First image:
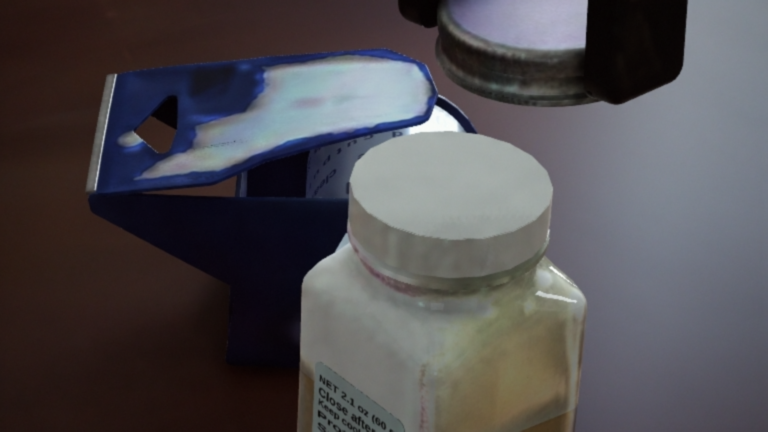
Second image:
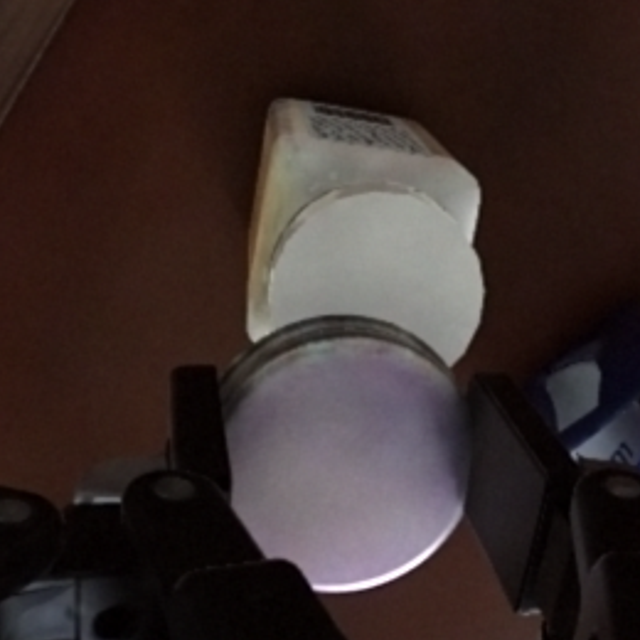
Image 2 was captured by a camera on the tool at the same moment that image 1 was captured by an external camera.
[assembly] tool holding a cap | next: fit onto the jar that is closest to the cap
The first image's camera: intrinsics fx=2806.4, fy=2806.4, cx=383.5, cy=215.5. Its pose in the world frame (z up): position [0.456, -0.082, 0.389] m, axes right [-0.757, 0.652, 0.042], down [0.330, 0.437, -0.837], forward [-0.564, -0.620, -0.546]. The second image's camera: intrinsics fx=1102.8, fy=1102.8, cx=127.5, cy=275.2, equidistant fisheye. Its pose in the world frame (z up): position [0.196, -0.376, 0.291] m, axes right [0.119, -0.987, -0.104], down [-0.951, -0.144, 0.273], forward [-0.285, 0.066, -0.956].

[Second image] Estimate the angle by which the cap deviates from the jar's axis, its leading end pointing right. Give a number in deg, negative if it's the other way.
-6
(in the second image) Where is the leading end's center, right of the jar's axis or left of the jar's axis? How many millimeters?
13 mm left
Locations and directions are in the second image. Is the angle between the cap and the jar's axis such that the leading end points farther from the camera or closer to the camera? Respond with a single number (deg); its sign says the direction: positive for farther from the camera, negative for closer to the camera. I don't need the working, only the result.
1
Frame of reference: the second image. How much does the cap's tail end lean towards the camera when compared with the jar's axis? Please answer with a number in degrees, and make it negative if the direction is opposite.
1
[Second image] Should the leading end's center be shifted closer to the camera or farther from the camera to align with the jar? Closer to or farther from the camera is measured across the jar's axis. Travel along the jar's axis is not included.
Closer
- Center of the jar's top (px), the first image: (451, 183)
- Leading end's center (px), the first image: (553, 50)
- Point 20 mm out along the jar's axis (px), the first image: (457, 93)
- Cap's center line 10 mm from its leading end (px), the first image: (552, 3)
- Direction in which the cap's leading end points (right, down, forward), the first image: [0.05, 0.85, 0.52]
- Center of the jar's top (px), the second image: (377, 298)
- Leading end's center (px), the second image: (333, 445)
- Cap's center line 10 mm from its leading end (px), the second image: (344, 470)
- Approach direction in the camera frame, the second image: [0.10, -0.27, 0.96]
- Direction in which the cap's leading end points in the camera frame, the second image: [0.02, -0.23, 0.97]
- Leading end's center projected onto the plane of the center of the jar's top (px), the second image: (323, 386)
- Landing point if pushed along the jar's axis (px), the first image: (543, 168)
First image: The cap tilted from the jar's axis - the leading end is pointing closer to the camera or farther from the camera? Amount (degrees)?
1 degree closer
